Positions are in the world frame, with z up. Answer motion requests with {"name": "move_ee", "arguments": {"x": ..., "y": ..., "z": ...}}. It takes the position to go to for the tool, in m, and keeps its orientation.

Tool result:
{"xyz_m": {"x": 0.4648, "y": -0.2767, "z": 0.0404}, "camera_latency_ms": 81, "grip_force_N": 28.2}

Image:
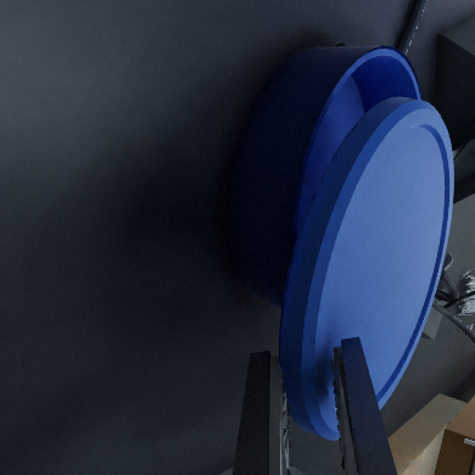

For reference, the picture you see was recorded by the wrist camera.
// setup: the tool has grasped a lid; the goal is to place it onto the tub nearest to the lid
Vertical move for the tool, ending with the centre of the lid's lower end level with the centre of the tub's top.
{"name": "move_ee", "arguments": {"x": 0.4648, "y": -0.2767, "z": 0.0287}}
